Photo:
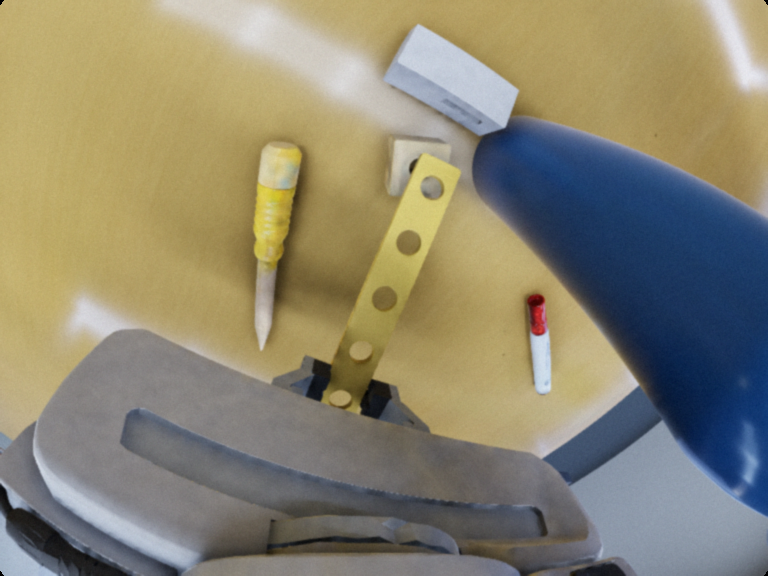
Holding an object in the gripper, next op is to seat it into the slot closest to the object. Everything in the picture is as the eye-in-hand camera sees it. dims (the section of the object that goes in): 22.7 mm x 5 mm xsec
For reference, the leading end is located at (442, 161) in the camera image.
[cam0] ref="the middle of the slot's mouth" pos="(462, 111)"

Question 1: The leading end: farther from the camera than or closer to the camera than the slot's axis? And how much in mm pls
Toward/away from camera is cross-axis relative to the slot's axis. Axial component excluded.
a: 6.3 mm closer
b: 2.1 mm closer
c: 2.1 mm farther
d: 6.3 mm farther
d

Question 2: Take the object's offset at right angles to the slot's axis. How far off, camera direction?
6.3 mm too far from the camera.

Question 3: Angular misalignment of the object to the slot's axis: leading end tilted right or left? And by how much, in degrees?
Right, 1°

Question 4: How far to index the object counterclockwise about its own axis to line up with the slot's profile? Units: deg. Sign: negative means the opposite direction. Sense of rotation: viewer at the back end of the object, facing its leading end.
-7
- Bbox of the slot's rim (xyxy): [440, 98, 483, 124]
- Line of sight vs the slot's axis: 62°
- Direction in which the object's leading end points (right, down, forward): [0.40, -0.91, -0.09]
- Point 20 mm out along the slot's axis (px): (448, 143)
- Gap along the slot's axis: 28.1 mm
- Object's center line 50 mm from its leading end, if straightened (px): (404, 250)
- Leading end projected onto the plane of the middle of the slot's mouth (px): (460, 116)
